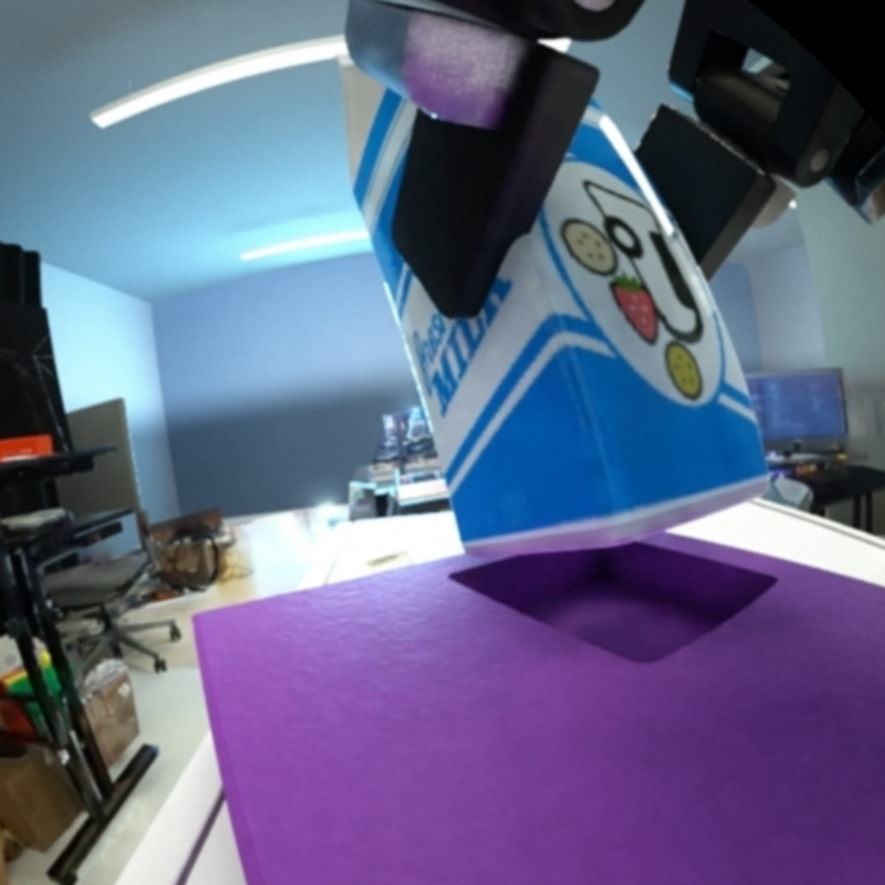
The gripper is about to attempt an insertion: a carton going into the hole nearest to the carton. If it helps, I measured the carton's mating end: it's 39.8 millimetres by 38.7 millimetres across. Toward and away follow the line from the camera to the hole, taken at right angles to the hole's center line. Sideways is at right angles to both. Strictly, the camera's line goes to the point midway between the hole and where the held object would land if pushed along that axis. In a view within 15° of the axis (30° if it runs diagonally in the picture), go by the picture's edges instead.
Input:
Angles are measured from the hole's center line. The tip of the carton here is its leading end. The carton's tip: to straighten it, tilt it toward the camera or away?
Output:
Away, by 8°.
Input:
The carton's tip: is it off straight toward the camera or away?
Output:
Toward, by 8°.
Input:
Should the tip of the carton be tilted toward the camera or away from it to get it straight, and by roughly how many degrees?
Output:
Away from the camera, 8°
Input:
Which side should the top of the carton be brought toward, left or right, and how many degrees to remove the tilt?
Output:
Right, 13°
